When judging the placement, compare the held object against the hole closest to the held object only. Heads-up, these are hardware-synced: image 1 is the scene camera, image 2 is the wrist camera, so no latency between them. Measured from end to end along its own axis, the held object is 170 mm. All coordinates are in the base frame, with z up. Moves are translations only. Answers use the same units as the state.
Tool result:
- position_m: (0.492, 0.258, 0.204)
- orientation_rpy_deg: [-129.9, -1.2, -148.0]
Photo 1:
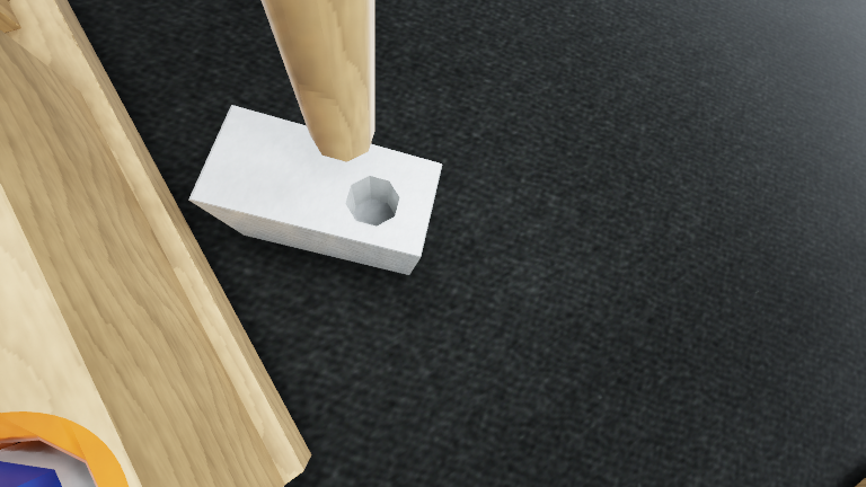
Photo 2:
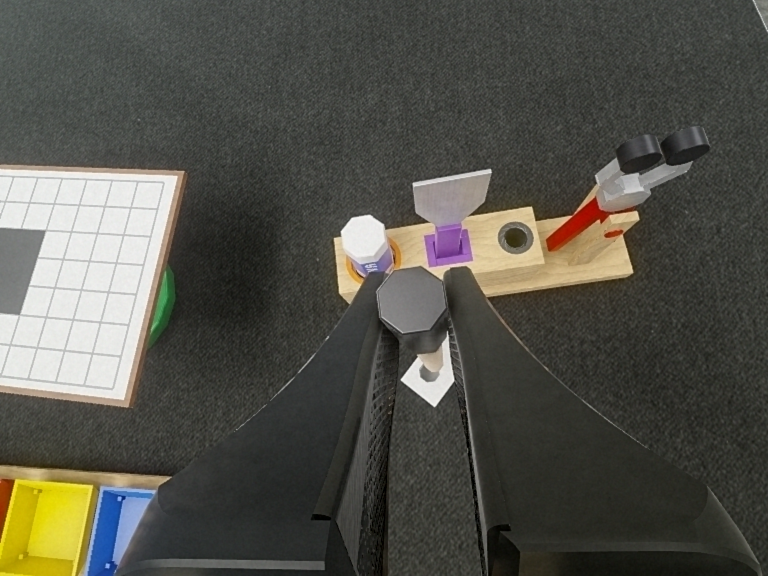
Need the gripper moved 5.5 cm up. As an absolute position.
(0.492, 0.258, 0.259)

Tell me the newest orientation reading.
[-129.9, -1.2, -148.0]
